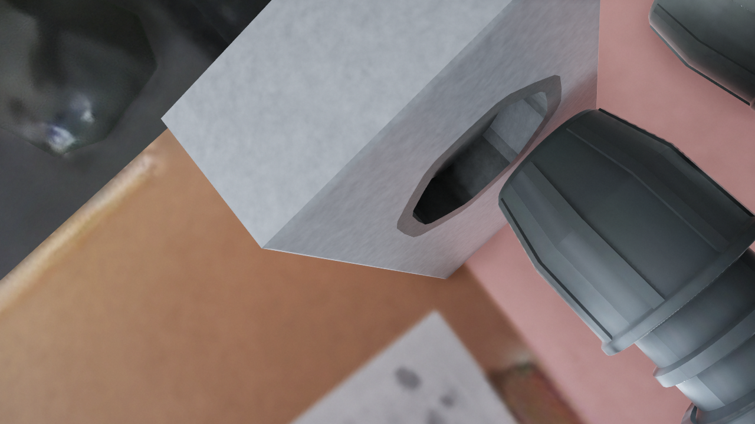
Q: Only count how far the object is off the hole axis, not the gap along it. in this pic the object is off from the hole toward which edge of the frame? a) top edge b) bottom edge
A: a
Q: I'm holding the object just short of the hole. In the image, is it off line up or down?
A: up
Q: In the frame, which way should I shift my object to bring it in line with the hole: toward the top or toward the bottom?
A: bottom
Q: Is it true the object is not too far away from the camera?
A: No
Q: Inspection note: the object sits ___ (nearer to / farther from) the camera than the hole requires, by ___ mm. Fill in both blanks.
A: Farther from, 18.4 mm
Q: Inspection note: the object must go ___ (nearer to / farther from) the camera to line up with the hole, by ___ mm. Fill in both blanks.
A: Nearer to, 18.4 mm
